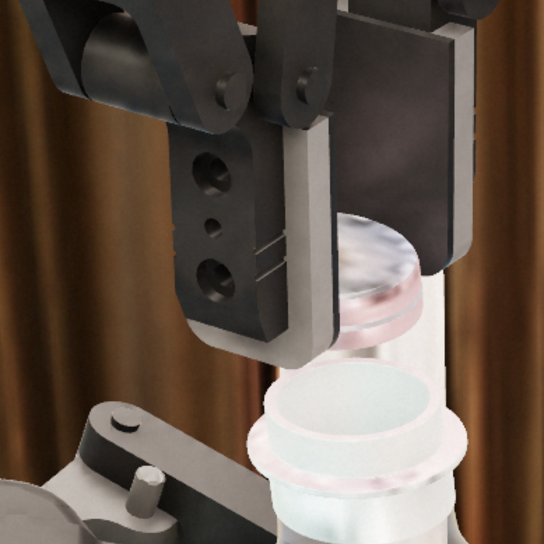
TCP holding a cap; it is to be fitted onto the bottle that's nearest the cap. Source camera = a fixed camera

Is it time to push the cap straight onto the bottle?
Not yet. Tilt the cap's upper end 4 degrees left, pivoting on its lower end. Move the cap 3.5 mm right and 16.8 mm to the near side. Then guide it straight on.
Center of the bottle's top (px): (352, 397)
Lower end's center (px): (324, 302)
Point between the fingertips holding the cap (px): (330, 256)
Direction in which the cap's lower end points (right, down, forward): [-0.06, 0.87, 0.49]
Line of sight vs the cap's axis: 61 degrees
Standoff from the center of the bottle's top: 6.4 mm
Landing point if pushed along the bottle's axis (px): (325, 342)
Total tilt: 5 degrees
